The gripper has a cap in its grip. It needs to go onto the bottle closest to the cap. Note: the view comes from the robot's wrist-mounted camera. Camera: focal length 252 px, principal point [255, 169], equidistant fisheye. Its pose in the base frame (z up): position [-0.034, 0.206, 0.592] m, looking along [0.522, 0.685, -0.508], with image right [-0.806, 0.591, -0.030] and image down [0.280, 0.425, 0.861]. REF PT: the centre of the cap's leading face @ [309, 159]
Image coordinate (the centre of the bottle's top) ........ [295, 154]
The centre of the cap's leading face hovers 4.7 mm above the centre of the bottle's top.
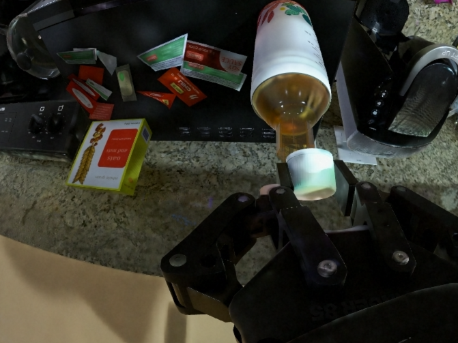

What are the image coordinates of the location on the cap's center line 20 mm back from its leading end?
[310, 187]
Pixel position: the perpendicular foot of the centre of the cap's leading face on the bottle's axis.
[296, 159]
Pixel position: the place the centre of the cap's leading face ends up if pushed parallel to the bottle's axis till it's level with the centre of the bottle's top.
[308, 153]
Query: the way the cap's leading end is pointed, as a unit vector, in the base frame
[-0.07, -0.09, -0.99]
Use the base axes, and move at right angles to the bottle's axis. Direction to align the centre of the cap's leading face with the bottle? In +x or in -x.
+x
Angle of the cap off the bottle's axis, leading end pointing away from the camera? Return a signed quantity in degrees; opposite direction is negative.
-6
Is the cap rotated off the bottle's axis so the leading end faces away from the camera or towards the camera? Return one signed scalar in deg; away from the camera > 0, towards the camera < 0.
-6
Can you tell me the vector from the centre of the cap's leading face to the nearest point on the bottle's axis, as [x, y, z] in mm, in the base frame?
[8.1, -3.9, 0.0]
